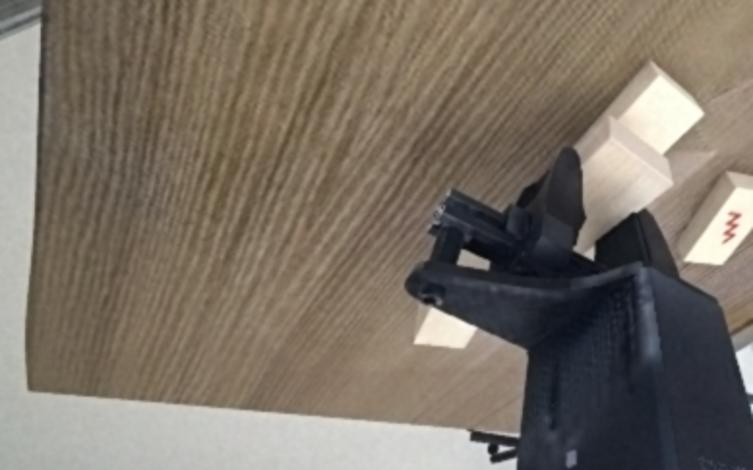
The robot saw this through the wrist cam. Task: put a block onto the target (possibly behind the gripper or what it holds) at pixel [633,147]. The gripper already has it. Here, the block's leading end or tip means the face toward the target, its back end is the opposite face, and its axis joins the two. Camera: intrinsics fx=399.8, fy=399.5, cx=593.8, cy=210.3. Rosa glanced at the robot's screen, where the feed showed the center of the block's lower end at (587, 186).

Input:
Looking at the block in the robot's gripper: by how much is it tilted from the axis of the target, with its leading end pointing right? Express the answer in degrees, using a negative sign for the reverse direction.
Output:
9
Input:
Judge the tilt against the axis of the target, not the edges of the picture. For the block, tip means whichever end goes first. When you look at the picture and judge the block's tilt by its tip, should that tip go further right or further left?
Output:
The tip should go further left.
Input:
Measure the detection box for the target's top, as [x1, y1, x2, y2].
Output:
[564, 74, 706, 203]
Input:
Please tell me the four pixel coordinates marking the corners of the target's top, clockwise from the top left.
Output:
(659, 74), (706, 113), (612, 203), (564, 178)
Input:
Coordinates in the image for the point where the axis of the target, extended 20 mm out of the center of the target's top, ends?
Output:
(645, 175)
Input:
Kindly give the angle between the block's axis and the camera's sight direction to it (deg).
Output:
41°
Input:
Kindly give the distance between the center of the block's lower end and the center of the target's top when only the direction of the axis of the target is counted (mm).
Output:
21.2 mm
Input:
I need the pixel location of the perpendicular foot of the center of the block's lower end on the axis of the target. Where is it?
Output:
(645, 176)
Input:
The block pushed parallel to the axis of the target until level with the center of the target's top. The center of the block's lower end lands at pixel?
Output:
(579, 155)
